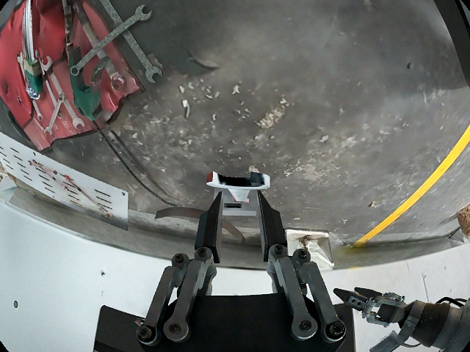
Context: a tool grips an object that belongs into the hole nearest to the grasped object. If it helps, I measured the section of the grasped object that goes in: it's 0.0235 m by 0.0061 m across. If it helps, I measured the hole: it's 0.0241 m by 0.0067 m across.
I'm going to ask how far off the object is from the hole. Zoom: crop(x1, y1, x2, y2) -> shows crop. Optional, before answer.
crop(190, 130, 290, 230)
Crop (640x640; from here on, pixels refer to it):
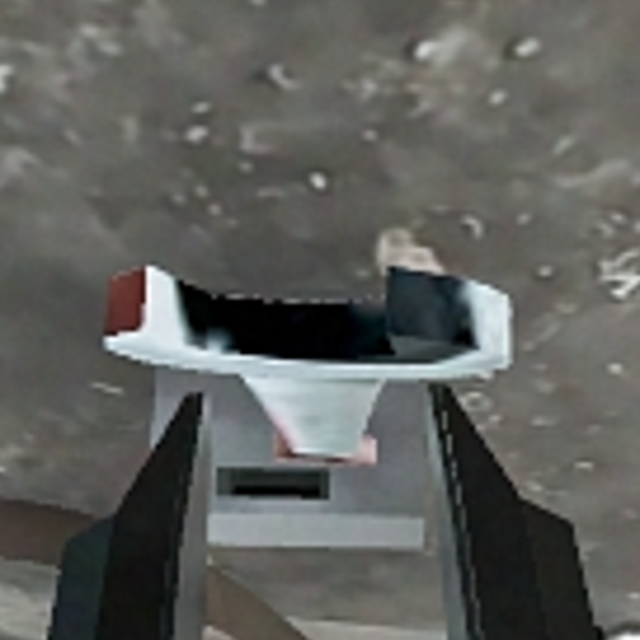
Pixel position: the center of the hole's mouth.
(272, 483)
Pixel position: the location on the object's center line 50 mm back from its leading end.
(322, 439)
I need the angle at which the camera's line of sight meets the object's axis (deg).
2.7°
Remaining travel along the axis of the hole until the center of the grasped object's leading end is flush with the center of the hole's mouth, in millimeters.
Can't tell exactly from nearly end-on: roughly 0 to 21 mm. A look from the side would settle it.
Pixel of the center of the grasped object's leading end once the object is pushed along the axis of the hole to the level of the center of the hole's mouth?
(327, 464)
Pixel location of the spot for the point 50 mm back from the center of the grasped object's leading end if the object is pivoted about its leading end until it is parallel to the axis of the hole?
(311, 386)
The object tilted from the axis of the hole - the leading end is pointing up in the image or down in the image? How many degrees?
Up, 12.7°
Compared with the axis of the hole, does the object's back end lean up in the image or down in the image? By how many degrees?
Down, 12.7°
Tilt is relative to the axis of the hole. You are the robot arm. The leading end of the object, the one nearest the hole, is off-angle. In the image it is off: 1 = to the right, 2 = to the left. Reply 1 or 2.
2
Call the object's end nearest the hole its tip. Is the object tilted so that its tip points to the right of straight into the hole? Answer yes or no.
no
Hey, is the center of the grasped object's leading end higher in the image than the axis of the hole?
Yes
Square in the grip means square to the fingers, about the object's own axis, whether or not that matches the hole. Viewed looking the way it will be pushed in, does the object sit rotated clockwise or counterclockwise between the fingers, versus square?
clockwise
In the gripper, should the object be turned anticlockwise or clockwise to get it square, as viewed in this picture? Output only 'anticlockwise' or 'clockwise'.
anticlockwise
